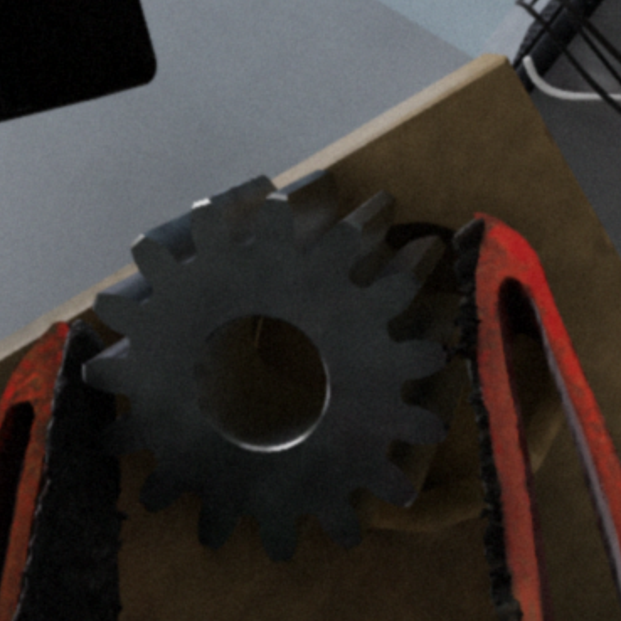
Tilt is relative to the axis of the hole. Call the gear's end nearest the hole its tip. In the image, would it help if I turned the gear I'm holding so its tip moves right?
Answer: No
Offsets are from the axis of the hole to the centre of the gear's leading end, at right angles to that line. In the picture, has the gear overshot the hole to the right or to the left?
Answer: It has overshot to the left.
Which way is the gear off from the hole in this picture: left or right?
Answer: left
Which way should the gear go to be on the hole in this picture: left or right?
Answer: right
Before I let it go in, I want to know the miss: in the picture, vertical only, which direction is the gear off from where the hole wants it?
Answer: Up
